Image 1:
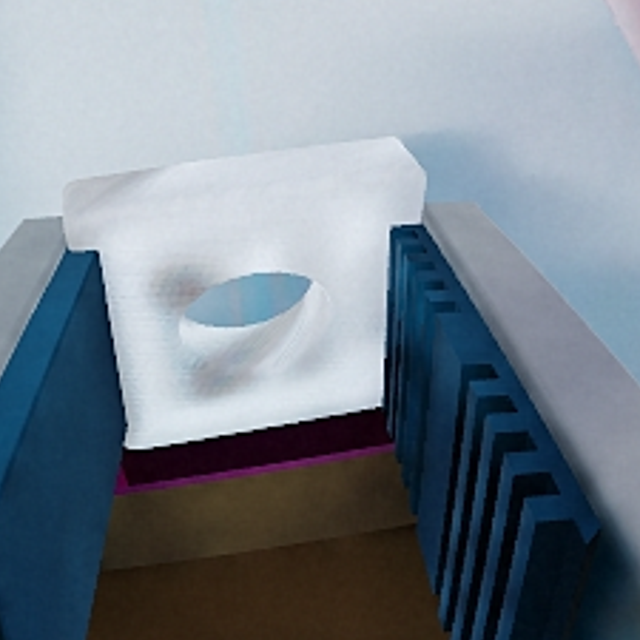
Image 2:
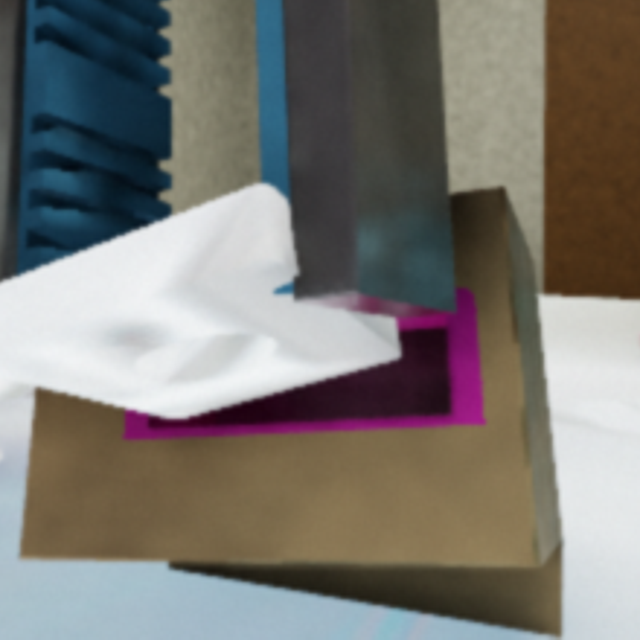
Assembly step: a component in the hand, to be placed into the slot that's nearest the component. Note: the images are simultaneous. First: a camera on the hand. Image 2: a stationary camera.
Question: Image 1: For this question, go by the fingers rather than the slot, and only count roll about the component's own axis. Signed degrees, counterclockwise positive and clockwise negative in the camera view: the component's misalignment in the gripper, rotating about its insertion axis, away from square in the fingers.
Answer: 11.0°
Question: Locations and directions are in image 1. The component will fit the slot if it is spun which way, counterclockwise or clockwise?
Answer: clockwise
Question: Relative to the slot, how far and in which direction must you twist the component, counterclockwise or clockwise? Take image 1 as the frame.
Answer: Twist it 9.2° clockwise.
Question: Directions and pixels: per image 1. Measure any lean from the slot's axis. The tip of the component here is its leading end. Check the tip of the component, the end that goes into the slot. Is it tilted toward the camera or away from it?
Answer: Away from it
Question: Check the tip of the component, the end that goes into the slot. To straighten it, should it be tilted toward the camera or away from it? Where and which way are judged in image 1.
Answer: Toward the camera
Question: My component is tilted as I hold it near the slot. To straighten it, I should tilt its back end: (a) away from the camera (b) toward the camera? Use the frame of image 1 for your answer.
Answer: a
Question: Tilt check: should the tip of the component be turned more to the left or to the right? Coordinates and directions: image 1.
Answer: right
